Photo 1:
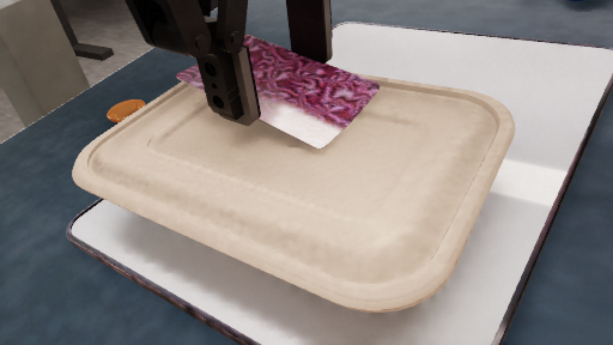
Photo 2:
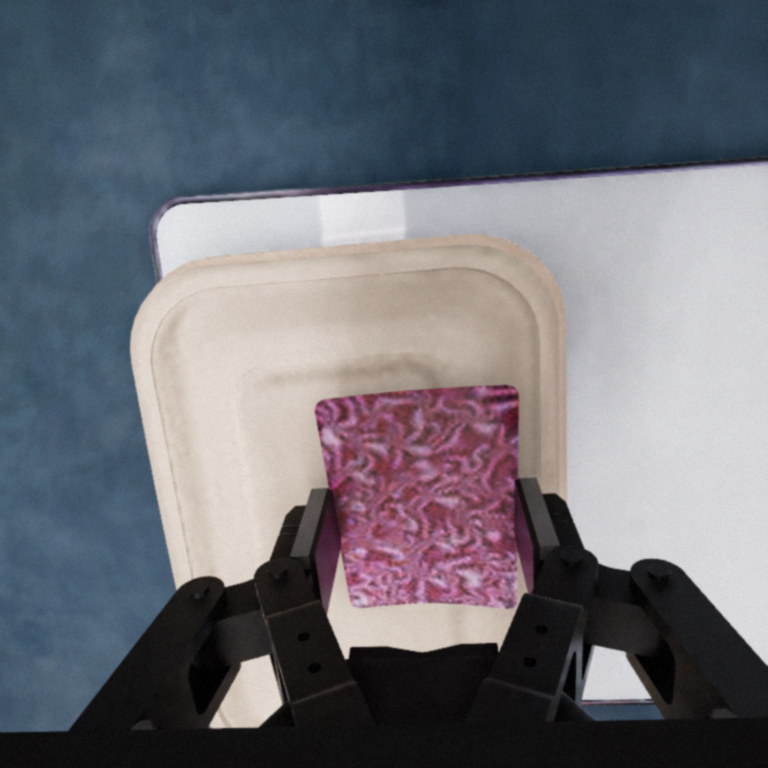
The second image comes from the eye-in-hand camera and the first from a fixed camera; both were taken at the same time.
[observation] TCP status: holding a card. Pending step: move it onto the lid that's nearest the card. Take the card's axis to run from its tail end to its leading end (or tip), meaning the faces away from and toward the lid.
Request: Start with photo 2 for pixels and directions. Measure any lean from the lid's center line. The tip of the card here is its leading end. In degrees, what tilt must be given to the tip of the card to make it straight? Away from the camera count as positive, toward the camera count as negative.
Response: +14°
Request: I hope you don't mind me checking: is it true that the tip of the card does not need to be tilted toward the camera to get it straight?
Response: Yes
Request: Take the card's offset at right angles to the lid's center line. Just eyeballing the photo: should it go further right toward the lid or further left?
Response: It should go further left.
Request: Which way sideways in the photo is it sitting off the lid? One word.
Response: right
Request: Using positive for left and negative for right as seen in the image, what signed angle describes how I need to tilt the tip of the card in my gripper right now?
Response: -3°
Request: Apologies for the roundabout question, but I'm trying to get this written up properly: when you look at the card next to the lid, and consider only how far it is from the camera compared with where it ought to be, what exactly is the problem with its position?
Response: It's too close to the camera
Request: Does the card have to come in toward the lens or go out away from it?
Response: out
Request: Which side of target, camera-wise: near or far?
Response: Near.
